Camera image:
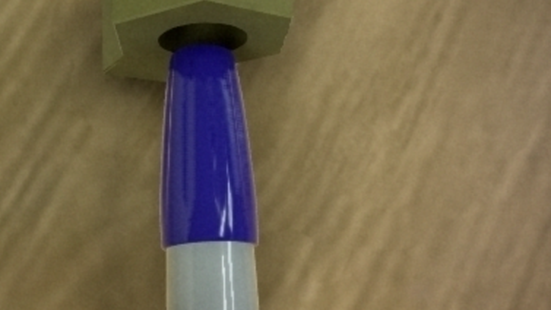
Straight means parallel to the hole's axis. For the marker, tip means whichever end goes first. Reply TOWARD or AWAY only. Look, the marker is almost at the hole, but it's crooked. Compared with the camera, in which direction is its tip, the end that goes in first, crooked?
AWAY
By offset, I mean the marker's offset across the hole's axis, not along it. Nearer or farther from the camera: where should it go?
nearer
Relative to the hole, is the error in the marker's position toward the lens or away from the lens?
Away from the lens
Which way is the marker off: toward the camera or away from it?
Away from the camera, 4.2 mm.
